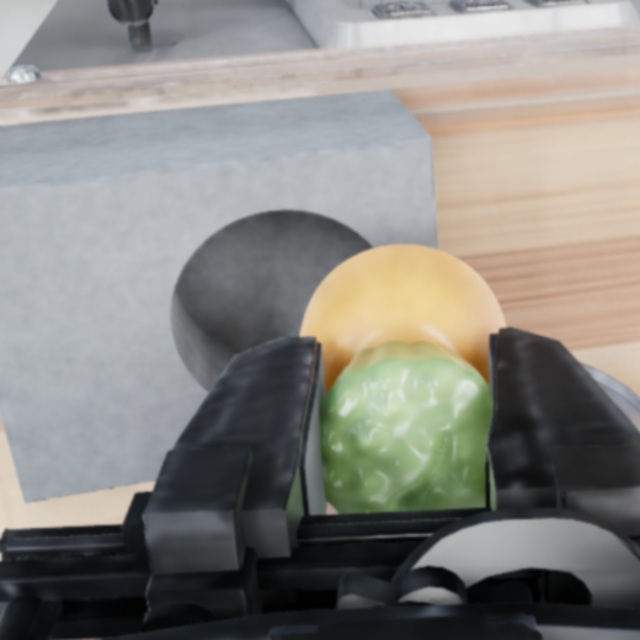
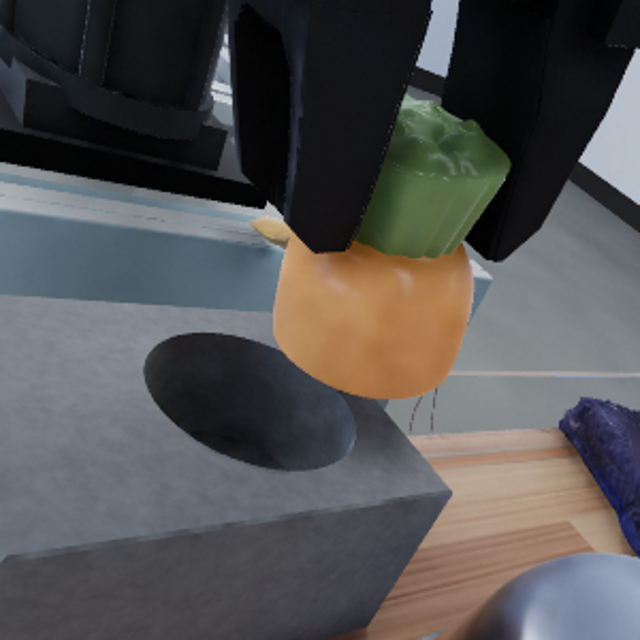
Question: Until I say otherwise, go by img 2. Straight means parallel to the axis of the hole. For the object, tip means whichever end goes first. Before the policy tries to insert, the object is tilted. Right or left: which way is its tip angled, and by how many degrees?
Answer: Right, 9 degrees
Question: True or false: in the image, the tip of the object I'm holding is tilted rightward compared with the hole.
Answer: True
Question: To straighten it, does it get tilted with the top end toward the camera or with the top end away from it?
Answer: Top away
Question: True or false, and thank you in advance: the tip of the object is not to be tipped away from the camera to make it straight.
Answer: True
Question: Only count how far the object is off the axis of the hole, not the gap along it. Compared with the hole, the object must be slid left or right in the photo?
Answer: Left
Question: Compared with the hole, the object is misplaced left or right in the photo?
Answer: Right
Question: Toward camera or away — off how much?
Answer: 13.0 mm away from the camera.
